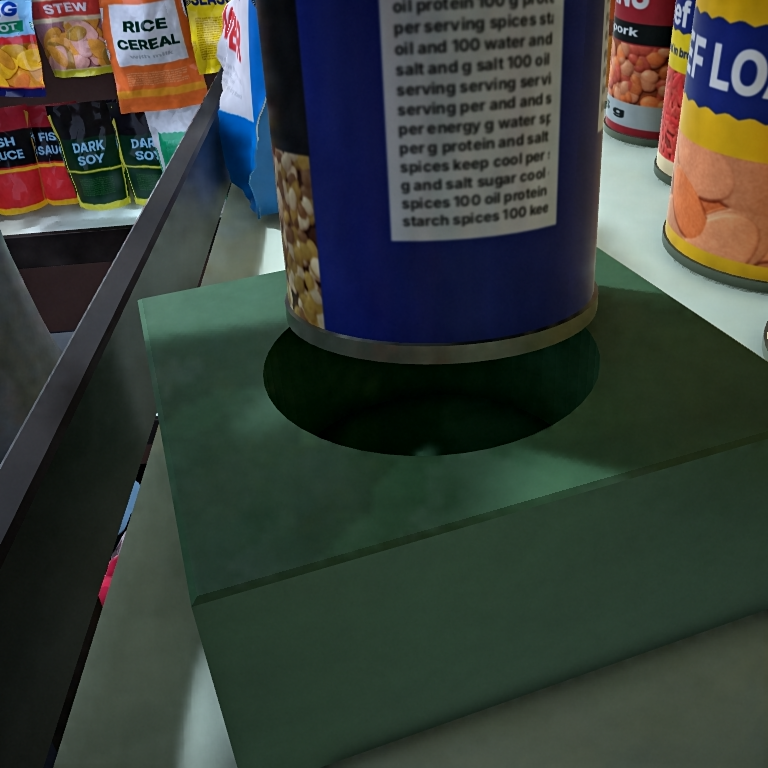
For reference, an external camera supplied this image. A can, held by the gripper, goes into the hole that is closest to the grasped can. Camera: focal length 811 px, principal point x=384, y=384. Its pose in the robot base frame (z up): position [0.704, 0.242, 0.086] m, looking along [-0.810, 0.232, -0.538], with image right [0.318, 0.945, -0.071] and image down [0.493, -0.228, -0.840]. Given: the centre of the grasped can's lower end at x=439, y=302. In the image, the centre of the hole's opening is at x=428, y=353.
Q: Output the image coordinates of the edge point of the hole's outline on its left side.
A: x=264, y=360
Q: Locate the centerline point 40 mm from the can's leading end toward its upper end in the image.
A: x=432, y=53
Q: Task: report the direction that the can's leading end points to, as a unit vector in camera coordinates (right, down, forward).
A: [0.06, 0.90, 0.42]
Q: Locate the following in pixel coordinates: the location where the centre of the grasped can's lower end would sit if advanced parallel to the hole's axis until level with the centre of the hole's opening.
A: x=440, y=328
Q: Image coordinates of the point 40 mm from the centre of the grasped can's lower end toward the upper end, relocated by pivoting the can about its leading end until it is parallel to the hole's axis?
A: x=430, y=58
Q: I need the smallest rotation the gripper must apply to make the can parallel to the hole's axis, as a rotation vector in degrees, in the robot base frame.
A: [3, 7, 0]
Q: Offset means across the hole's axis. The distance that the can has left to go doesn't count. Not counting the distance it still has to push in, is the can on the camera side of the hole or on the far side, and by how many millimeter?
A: On the far side, 8.5 mm.
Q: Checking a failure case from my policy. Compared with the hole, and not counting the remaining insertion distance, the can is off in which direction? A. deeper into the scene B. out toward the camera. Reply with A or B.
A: A
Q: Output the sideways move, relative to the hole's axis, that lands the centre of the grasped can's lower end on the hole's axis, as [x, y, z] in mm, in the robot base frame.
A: [7.2, -5.0, 0.0]
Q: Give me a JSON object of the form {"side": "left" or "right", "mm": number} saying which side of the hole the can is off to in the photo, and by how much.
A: {"side": "right", "mm": 2.2}
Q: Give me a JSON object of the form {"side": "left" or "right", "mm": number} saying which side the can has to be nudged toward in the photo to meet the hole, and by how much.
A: {"side": "left", "mm": 2.2}
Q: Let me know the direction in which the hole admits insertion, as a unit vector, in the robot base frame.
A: [0.00, 0.00, -1.00]
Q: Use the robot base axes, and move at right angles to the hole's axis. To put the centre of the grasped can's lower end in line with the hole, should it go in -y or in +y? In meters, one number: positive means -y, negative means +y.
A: 0.0050
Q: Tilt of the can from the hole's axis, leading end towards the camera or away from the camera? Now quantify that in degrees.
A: Towards, 8°
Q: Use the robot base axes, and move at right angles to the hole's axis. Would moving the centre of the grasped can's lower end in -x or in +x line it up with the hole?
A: +x
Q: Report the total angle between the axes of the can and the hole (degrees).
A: 8°
